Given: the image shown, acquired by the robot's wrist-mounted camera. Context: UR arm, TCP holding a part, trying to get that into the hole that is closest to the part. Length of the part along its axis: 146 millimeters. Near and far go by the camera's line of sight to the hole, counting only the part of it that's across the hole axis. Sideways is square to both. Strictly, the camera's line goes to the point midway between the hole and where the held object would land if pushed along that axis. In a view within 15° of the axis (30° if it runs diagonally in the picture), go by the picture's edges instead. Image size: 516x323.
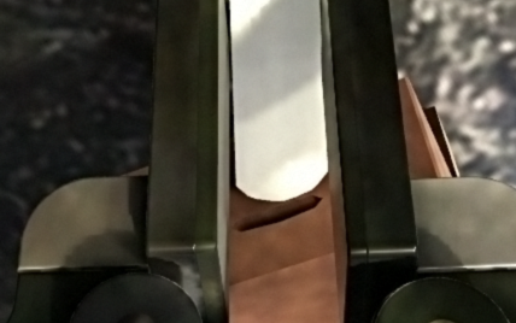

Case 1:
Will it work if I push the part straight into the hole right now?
No. Swing the part's rear end 12° to the left and 12° away from the viewer, pivoting on its leading end. Move the part 2 mm to the left and 1 mm toward the viewer. Then guide it straight in.

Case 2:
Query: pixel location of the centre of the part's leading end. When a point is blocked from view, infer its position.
[284, 195]

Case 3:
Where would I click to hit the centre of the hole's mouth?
[276, 214]

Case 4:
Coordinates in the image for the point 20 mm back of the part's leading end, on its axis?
[277, 125]

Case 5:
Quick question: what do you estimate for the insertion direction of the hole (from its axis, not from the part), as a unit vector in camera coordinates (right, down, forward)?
[0.39, 0.64, 0.66]

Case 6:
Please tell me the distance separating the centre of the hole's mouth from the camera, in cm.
18.5 cm

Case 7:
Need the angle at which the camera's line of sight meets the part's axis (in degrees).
27

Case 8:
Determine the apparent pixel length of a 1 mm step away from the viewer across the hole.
5.8

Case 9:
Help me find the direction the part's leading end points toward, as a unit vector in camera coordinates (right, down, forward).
[0.13, 0.61, 0.78]

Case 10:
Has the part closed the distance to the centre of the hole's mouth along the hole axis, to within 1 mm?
yes

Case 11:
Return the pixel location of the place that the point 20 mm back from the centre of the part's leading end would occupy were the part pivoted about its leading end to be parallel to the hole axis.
[236, 119]

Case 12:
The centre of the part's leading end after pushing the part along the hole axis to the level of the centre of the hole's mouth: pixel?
[286, 198]
